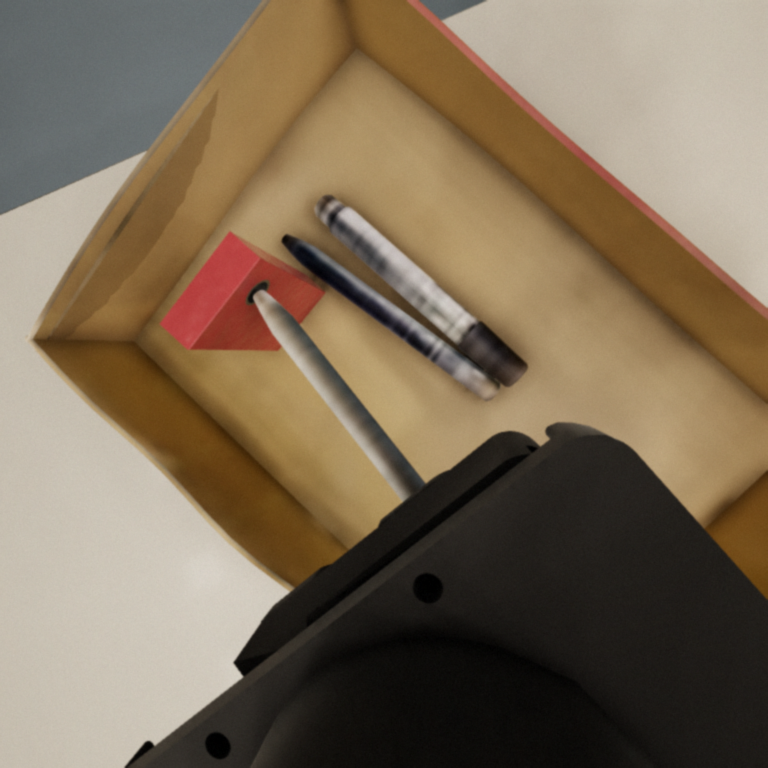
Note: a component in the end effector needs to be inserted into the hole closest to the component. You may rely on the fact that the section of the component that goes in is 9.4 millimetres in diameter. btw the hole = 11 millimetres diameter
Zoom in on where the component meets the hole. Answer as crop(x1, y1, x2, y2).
crop(220, 250, 320, 350)
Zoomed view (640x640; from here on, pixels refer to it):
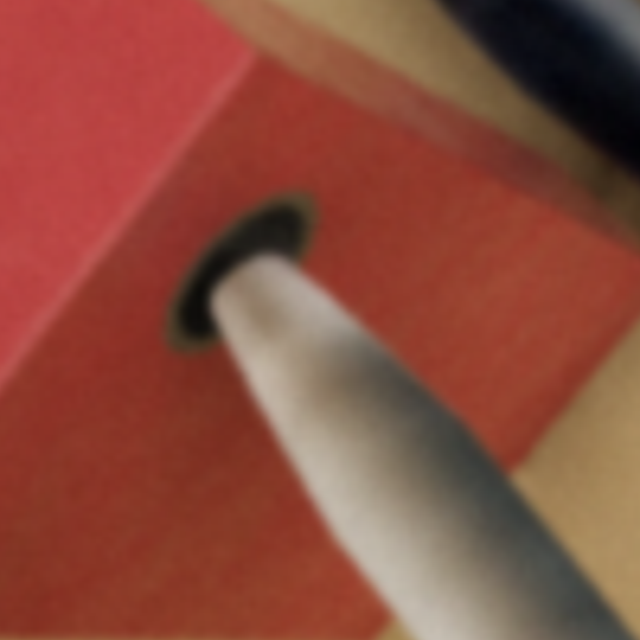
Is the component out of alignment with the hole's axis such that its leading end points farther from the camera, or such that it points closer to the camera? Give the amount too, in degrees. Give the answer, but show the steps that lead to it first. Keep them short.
If it were straight, the component would be seen about 67° from end-on
It's seen about 60° from end-on
Its rear end leans 67 - 60 = 7° closer to the camera, so its leading end points farther from the camera
Answer: Farther, 7°
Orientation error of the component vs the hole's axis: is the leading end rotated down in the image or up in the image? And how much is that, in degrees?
Up, 9°
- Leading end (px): (249, 287)
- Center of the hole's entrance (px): (242, 273)
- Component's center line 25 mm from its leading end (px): (476, 576)
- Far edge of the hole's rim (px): (268, 296)
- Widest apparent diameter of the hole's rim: 171 px
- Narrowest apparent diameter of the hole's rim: 71 px
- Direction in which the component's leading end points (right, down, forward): [-0.62, -0.76, 0.18]
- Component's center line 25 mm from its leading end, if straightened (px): (536, 543)
